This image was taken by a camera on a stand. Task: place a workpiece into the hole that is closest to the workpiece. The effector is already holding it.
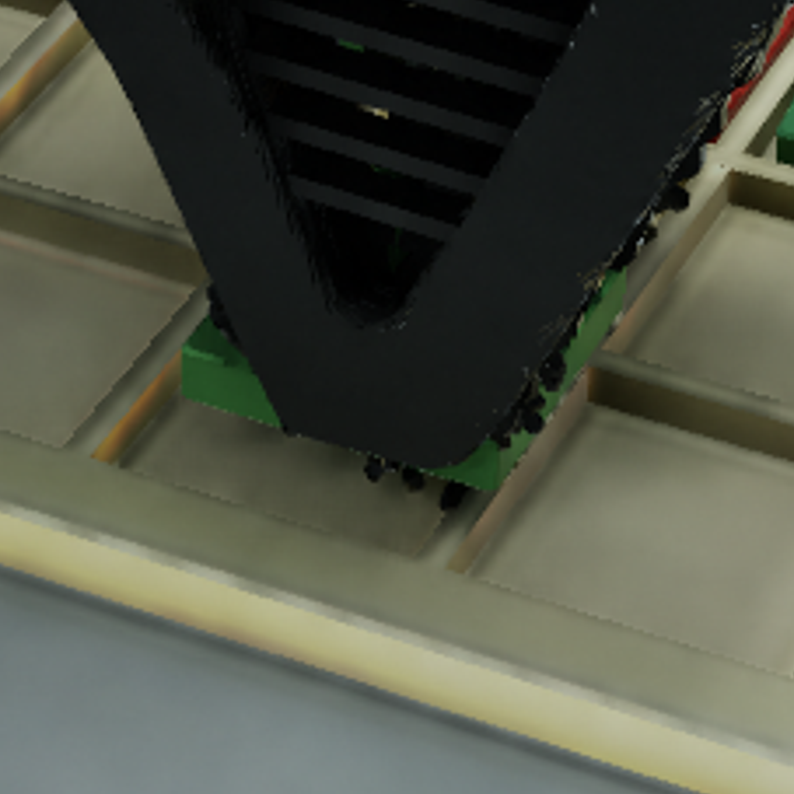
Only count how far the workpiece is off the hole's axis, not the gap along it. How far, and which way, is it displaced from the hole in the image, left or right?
5.8 mm right

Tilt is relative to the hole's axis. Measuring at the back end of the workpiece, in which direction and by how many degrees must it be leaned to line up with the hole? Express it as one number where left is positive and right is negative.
+1.6°

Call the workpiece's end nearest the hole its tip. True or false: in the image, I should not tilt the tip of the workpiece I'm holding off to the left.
True

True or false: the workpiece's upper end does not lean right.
false
